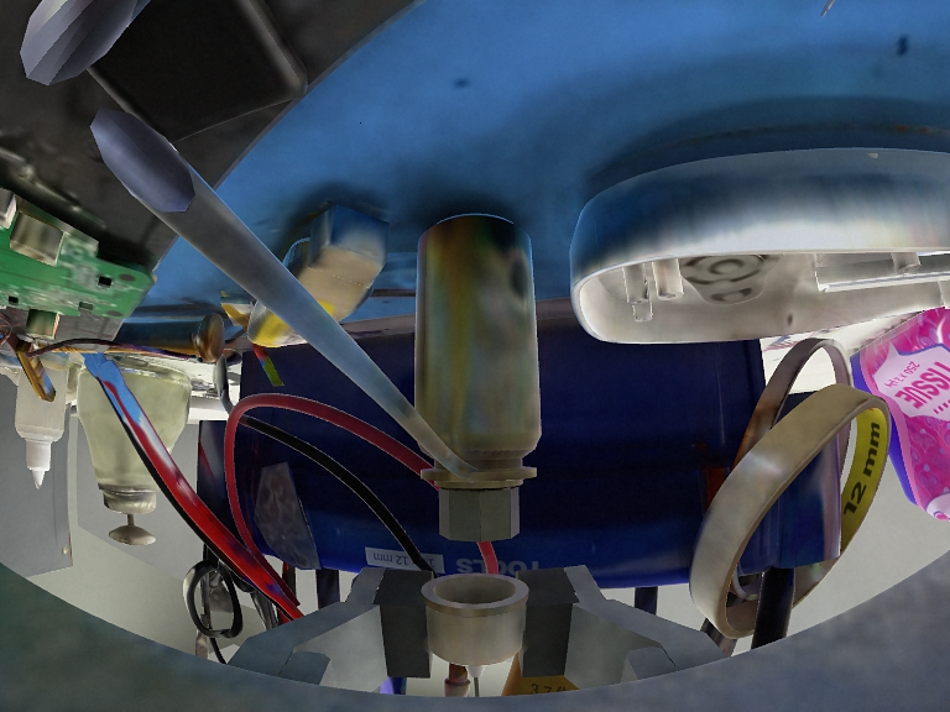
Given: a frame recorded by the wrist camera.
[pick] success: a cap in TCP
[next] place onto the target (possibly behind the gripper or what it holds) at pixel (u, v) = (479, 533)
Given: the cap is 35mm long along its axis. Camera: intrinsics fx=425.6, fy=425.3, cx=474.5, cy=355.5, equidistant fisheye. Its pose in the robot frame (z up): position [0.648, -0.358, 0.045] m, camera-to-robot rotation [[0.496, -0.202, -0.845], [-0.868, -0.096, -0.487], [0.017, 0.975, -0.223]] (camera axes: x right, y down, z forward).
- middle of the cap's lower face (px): [475, 588]
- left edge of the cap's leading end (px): [421, 588]
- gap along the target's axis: 11.3 mm
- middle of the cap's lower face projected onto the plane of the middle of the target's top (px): [473, 530]
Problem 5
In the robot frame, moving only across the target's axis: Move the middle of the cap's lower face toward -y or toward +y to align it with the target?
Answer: +y
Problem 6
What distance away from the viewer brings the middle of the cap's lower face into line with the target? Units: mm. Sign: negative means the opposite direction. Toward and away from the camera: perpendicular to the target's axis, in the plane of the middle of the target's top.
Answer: -3.0
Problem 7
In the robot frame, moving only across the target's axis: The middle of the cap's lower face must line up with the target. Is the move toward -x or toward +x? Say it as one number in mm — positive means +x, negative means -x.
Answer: 3.1
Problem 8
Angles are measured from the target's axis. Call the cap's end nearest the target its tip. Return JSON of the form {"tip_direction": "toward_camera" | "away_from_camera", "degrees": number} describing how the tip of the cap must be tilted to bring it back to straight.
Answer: {"tip_direction": "away_from_camera", "degrees": 2}
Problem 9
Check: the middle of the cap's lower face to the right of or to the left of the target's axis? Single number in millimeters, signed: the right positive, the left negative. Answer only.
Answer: -1.0
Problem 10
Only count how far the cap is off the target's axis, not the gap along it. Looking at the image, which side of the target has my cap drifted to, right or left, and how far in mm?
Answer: Left, 1.0 mm
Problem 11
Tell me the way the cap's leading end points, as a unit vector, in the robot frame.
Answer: [0.03, 0.01, -1.00]
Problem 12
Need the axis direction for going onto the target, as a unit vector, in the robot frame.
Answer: [0.00, 0.00, -1.00]
